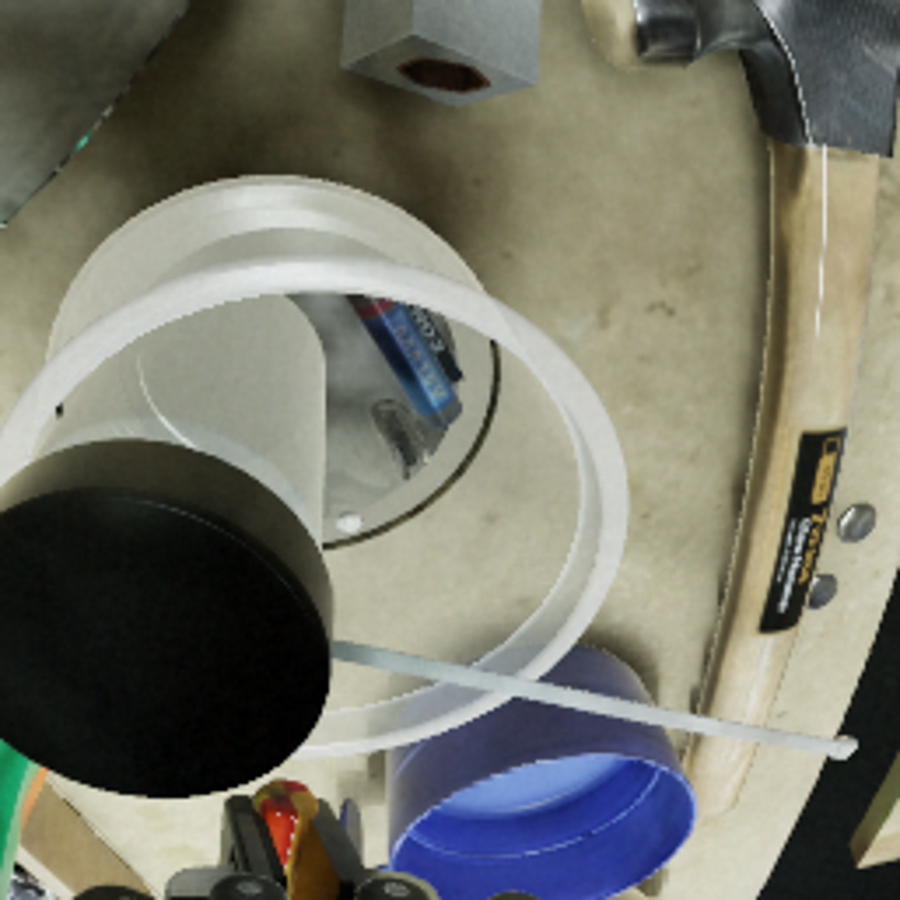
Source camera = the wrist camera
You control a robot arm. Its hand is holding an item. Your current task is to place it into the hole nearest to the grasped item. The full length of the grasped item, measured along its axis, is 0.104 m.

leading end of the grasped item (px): (287, 793)
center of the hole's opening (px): (444, 76)
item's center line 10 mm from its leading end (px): (279, 835)
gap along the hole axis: 128.3 mm
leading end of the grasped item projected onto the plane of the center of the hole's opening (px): (398, 69)
